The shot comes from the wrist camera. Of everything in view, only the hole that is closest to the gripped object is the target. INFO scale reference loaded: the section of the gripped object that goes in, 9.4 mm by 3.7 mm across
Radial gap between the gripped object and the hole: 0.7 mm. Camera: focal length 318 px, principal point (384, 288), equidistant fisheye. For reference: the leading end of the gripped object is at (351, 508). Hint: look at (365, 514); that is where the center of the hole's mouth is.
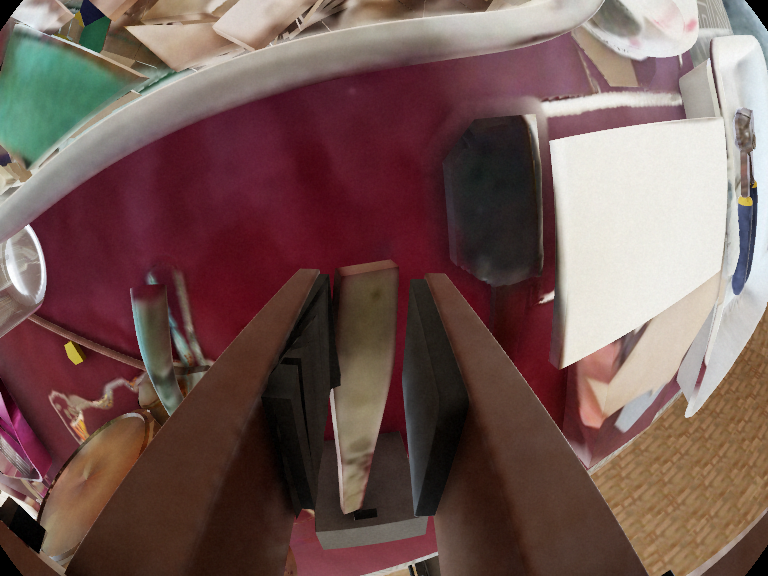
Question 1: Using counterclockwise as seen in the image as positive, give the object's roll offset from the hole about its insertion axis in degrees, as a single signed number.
17
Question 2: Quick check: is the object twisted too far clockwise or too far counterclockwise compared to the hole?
counterclockwise
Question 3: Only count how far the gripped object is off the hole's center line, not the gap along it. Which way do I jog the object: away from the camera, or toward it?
toward
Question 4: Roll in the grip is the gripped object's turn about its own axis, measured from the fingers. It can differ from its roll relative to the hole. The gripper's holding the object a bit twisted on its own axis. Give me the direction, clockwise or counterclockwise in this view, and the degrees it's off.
Counterclockwise, 27°
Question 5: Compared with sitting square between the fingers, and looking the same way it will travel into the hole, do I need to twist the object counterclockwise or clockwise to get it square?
clockwise
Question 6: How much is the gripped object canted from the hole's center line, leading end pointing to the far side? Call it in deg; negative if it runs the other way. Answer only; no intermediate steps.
9
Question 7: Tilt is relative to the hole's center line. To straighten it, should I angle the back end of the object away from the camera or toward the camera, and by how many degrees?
Away from the camera, 9 degrees
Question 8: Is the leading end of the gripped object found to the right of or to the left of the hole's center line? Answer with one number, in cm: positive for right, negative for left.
-0.57
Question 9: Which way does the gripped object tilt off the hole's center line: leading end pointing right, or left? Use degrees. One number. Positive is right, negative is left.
-6
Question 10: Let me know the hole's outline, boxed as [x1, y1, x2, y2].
[353, 508, 378, 520]
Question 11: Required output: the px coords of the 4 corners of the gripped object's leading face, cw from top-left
(340, 507), (358, 501), (362, 508), (343, 514)
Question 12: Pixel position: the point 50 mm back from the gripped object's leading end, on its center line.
(354, 452)
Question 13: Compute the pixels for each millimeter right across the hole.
2.2
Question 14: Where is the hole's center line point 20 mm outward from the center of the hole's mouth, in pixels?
(362, 492)
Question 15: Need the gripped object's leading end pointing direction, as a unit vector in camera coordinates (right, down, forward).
[-0.10, 0.88, 0.47]
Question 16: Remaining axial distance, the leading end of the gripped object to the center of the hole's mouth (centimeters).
0.47 cm
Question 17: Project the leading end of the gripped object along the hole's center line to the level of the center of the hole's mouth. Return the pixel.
(352, 512)
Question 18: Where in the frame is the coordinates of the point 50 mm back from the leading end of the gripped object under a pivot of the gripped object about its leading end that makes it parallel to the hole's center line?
(337, 436)
